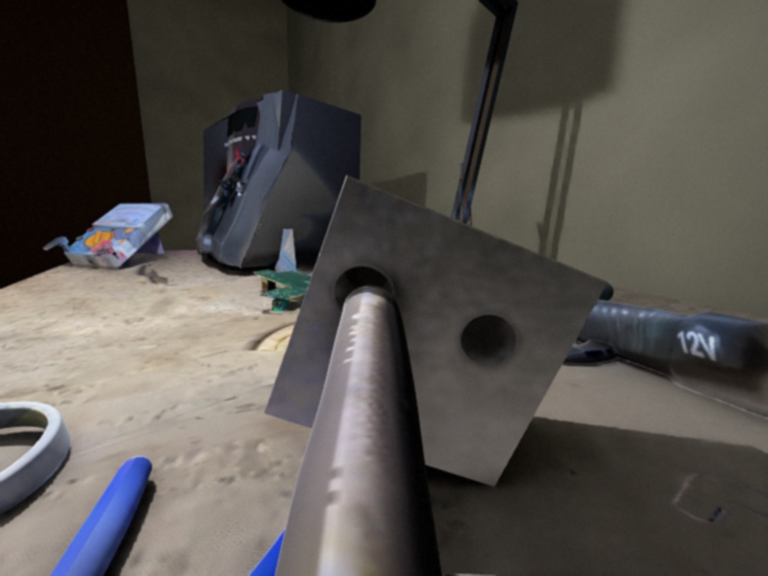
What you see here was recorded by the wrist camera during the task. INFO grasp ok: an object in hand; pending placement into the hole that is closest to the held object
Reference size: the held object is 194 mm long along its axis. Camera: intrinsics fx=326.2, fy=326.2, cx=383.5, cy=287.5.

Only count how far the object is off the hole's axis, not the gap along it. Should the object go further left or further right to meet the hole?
left
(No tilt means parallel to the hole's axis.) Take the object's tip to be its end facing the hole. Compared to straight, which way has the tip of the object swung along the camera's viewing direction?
Toward the camera
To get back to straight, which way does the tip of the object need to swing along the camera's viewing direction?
Away from the camera
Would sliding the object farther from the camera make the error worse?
Yes
